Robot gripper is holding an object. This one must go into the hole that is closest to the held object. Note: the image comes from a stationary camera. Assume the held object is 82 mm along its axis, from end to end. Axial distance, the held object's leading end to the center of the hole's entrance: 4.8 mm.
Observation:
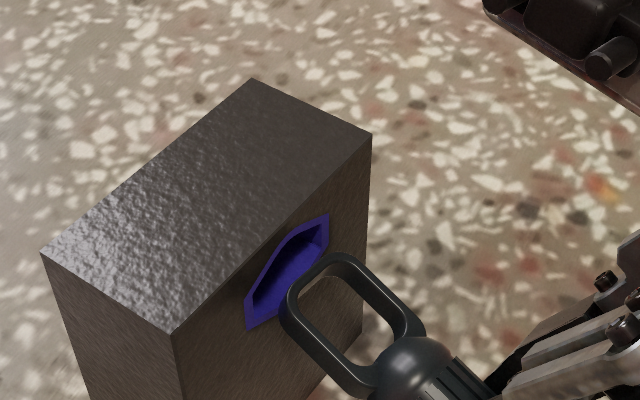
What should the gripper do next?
Tilt the object's back end 15 degrees up in the image and 14 degrees closer to the camera, pivoting on its leading end. Then guide it straight in.
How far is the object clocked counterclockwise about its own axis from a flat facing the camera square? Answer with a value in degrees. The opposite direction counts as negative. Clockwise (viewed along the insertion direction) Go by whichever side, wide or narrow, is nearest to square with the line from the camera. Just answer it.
-30
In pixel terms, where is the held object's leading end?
x=303, y=276
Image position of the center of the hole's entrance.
x=288, y=270
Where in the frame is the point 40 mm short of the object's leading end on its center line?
x=407, y=378
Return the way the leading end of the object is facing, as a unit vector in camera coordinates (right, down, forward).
[-0.71, -0.68, 0.19]
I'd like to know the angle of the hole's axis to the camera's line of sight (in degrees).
67 degrees
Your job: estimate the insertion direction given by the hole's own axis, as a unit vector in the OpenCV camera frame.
[-0.81, -0.42, 0.40]
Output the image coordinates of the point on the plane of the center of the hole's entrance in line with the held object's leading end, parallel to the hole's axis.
x=290, y=268
